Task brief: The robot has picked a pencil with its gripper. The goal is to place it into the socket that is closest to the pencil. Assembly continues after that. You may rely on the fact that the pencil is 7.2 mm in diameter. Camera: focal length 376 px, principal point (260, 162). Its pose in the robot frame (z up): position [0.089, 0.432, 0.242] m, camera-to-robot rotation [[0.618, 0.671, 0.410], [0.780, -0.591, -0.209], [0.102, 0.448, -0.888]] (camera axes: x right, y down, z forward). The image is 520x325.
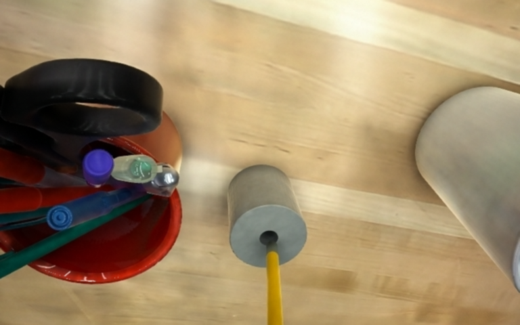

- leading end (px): (271, 244)
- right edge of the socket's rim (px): (278, 236)
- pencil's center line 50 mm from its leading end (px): (273, 292)
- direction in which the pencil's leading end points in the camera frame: [0.01, -0.27, 0.96]
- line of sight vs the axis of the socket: 39°
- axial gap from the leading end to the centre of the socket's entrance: 2.0 mm
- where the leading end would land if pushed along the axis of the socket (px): (271, 242)
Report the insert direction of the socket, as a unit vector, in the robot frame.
[0.00, 0.00, -1.00]
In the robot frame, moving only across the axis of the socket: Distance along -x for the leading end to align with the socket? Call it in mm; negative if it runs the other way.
+4.0
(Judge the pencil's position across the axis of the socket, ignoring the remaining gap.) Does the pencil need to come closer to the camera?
Yes.
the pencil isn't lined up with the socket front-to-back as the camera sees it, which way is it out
back, away from the camera
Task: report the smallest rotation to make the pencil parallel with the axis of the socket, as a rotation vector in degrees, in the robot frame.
[2, 13, 0]
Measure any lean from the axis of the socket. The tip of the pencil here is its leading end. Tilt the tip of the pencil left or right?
Left
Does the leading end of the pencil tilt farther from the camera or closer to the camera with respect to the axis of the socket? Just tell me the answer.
farther
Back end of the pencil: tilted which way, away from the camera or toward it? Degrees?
Toward the camera, 12°
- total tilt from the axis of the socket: 13°
